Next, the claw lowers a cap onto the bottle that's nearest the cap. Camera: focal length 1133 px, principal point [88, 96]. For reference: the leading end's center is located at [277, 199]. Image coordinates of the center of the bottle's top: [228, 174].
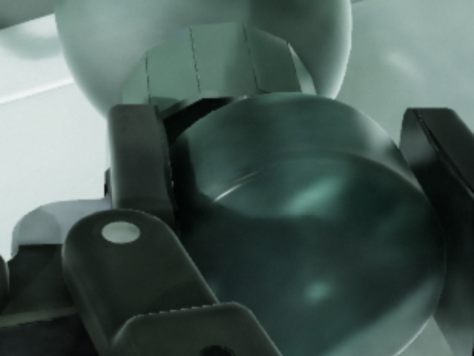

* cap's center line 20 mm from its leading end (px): [304, 270]
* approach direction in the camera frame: [-0.01, -0.55, 0.83]
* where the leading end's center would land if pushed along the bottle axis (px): [266, 153]
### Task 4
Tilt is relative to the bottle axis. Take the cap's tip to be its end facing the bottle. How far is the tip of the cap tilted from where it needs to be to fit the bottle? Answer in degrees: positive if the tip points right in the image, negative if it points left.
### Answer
-3.3°
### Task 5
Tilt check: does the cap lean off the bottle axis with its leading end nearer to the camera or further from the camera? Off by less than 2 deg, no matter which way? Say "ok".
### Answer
further
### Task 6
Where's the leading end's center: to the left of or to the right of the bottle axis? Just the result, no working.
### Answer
right
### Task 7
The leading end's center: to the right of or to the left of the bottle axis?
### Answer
right
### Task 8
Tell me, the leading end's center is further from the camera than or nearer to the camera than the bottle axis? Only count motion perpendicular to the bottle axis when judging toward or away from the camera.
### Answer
nearer
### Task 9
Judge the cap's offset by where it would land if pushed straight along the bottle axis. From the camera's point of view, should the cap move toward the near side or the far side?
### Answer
Toward the far side.
